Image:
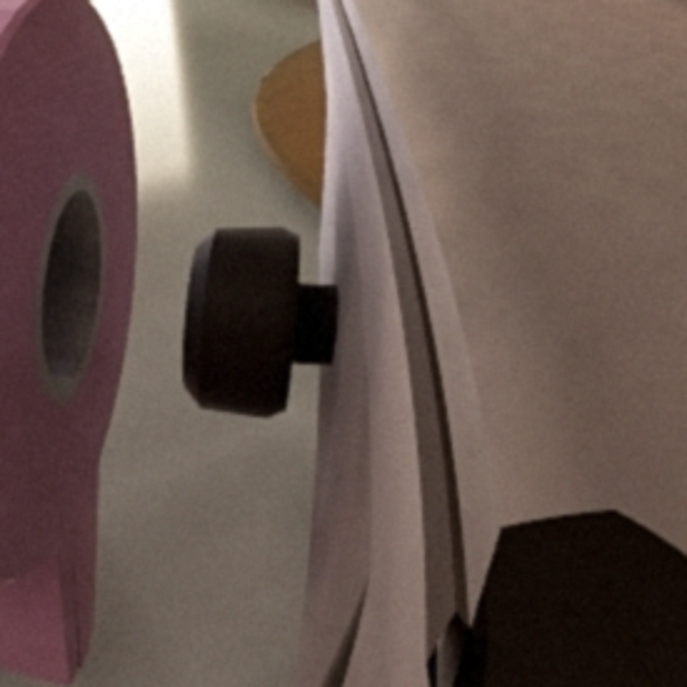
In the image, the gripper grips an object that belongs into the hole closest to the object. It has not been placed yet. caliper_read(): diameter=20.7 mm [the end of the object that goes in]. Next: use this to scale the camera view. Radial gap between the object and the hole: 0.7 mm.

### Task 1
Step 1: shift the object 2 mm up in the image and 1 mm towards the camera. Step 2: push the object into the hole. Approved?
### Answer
Yes. It's already straight, so go ahead.
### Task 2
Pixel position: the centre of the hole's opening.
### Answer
(75,288)
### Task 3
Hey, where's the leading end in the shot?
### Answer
(193,316)
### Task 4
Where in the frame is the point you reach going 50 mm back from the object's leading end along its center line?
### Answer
(623,327)
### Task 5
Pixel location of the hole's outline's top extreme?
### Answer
(85,190)
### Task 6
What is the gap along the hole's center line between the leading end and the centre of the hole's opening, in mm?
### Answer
14 mm
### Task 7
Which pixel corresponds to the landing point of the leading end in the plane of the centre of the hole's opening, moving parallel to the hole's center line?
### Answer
(74,305)
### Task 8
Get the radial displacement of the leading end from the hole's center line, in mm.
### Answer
2 mm
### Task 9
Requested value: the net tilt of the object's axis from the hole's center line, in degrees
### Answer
1°
